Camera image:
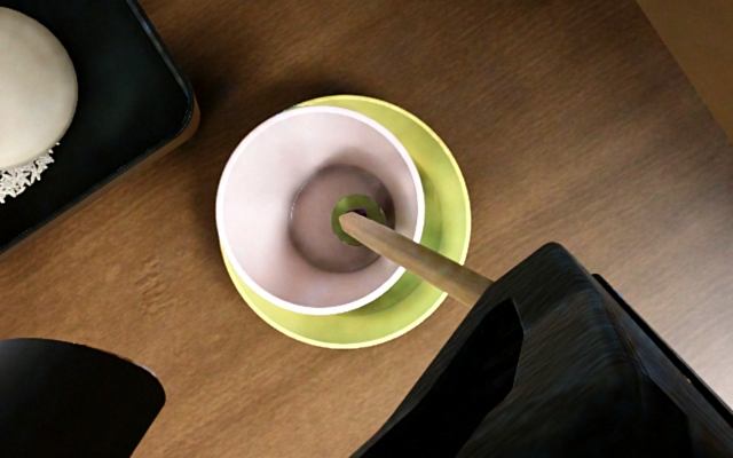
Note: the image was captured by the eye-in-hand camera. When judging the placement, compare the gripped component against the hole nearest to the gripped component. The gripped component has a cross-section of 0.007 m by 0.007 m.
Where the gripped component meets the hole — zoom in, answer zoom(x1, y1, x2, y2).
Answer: zoom(280, 160, 400, 280)
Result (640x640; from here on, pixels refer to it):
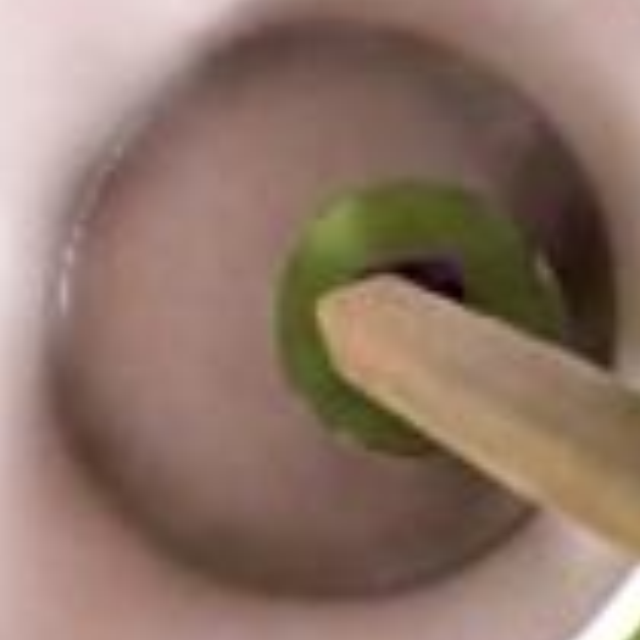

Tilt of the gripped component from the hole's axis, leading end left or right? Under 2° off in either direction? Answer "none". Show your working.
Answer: Leading end at (365, 325)
50 mm back along its center line: (471, 383)
If it were straight, that would be at (290, 285)
The difference has a component of 178.9 px right
At about 15.05 px/mm, that's 178.9 / 15.05 = 11.9 mm
Its back end leans asin(11.9 / 50) = 14° that way, so its leading end points left
Answer: left

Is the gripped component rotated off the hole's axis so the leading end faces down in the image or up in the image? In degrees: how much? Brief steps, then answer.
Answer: Leading end at (365, 325)
50 mm back along its center line: (471, 383)
If it were straight, that would be at (290, 285)
The difference has a component of 96.9 px down in the image
At about 15.1 px/mm, that's 96.9 / 15.1 = 6.4 mm
Its back end leans asin(6.4 / 50) = 7° that way, so its leading end points up in the image
Answer: up, 7°

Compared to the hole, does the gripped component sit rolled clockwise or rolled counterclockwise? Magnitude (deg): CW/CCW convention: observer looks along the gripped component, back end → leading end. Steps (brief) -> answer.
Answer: Across its leading end, its midline runs from (324, 340) to (406, 310)
Matched to the hole, that would run from (322, 332) to (408, 317)
So it's rolled about 10° counterclockwise
Answer: counterclockwise, 10°

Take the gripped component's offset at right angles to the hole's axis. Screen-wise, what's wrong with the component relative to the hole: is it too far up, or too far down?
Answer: It's too far down on the screen.
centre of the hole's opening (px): (411, 316)
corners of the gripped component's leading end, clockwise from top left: (309, 298), (392, 268), (421, 351), (338, 381)
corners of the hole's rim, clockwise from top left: (349, 273), (455, 254), (473, 360), (367, 378)
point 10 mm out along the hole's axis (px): (400, 309)
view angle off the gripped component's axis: 9°
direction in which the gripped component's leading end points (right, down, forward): [-0.17, -0.09, 0.98]

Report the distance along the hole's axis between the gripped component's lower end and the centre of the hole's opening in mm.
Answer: Hard to tell from nearly end-on: about 0 to 25 mm. A side view would help.
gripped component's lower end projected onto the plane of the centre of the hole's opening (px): (372, 328)
